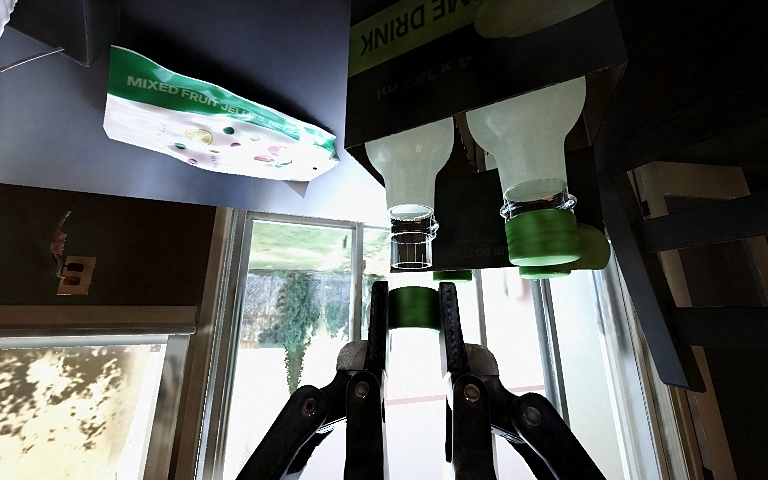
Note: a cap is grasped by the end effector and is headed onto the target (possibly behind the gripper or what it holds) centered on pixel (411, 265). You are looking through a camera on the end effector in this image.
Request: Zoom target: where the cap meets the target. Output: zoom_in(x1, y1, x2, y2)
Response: zoom_in(370, 240, 470, 340)
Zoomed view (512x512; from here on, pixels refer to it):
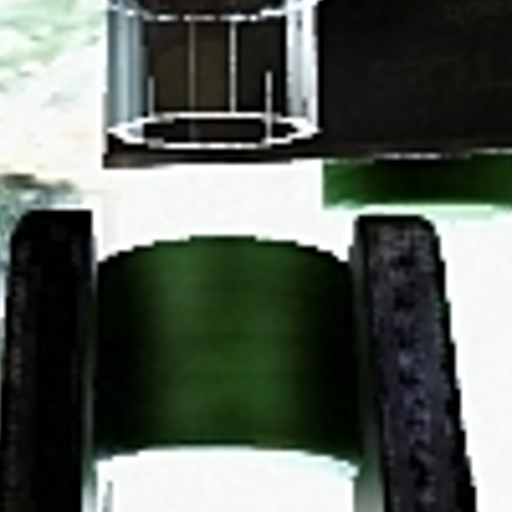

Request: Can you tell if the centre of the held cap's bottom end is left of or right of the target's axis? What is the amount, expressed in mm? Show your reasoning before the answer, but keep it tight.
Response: Leading end at (222, 276), target at (213, 131)
Gap along the axis ≈ 13.6 mm
Pushed straight on, it lands at (218, 132)
Its miss has a component of 5.9 px right
Scale that way ≈ 10.47 px/mm
Offset = 5.9 / 10.47 = 0.6 mm
=> 0.6 mm right

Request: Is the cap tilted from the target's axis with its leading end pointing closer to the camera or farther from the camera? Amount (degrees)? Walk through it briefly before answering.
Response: If it were straight, the cap would be seen about 86° from end-on
It's seen about 73° from end-on
Its back end leans 86 - 73 = 13° closer to the camera, so its leading end points farther from the camera
=> 13° farther
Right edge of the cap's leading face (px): (361, 276)
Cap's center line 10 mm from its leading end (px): (225, 384)
